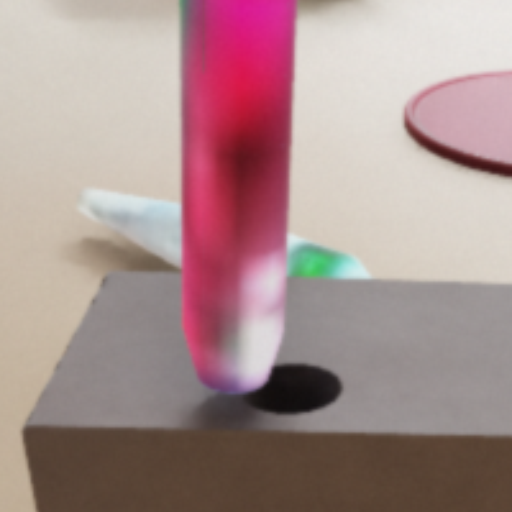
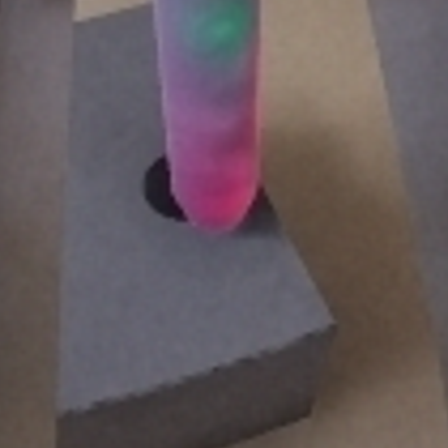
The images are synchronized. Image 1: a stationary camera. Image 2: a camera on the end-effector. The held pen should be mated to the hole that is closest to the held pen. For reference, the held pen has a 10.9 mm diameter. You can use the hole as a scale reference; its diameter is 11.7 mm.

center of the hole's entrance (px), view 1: (291, 388)
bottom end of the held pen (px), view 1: (232, 374)
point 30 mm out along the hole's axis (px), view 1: (277, 139)
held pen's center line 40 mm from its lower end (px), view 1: (238, 22)
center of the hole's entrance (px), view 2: (185, 185)
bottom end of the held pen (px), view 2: (215, 207)
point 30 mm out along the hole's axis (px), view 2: (178, 67)
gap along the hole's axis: 2.7 mm
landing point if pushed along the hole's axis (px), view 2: (215, 216)
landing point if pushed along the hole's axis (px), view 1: (234, 395)
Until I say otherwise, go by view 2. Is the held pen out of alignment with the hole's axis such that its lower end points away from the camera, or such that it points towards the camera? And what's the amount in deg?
towards, 5.1 deg
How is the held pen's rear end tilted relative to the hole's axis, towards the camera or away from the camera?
away
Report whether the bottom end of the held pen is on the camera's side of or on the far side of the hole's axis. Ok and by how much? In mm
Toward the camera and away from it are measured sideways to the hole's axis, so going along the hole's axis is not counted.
camera's side, 5.3 mm
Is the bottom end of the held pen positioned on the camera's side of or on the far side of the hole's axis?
camera's side
